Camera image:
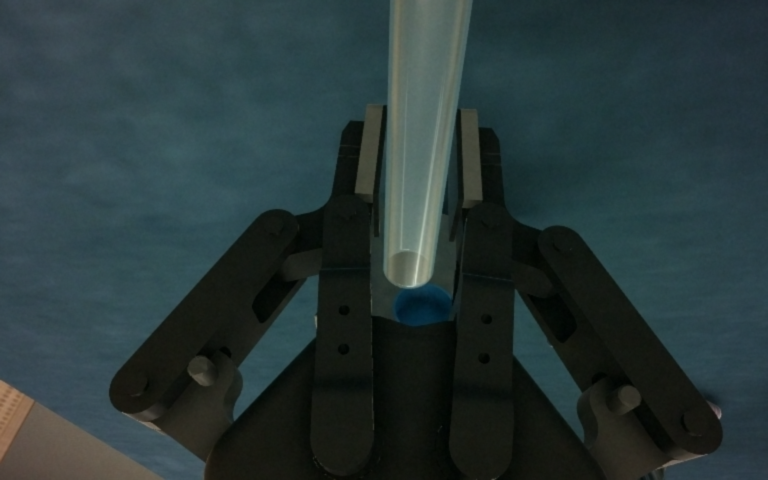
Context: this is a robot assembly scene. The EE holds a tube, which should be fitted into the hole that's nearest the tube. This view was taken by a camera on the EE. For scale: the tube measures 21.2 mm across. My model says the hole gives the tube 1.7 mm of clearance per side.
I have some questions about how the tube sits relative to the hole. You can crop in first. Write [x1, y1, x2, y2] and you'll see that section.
[310, 80, 620, 390]
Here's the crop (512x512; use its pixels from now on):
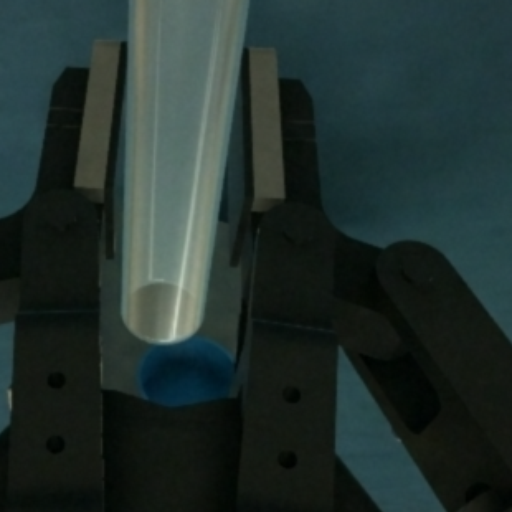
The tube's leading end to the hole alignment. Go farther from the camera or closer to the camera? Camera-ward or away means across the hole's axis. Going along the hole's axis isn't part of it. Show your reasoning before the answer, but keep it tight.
Leading end at (162, 312), hole at (189, 377)
Gap along the axis ≈ 9.9 mm
Pushed straight in, it lands at (160, 335)
Its miss has a component of 38.3 px farther from the camera
Scale that way ≈ 3.18 px/mm
Offset = 38.3 / 3.18 = 12.0 mm
=> Closer
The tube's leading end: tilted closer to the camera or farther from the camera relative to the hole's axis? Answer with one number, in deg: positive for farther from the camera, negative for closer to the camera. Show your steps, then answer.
If it were straight, the tube would be seen about 38° from end-on
It's seen about 38° from end-on
Its back end leans 38 - 38 = 0°
=> 0
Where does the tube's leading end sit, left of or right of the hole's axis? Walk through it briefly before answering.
Leading end at (162, 312), hole at (189, 377)
Gap along the axis ≈ 9.9 mm
Pushed straight in, it lands at (160, 335)
Its miss has a component of 33.4 px left
Scale that way ≈ 3.88 px/mm
Offset = 33.4 / 3.88 = 8.6 mm
=> Left
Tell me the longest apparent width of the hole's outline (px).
97 px
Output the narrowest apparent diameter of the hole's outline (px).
81 px
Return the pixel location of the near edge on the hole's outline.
(185, 419)
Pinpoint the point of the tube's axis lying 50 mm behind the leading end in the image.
(174, 164)
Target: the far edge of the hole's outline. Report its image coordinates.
(193, 338)
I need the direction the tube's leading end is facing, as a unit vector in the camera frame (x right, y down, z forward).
[-0.02, 0.66, 0.75]
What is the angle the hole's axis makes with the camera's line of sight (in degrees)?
34°
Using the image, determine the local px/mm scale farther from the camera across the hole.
3.3
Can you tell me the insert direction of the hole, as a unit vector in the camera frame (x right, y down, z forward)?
[-0.02, 0.66, 0.75]
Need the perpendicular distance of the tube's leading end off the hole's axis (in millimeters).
14.8 mm
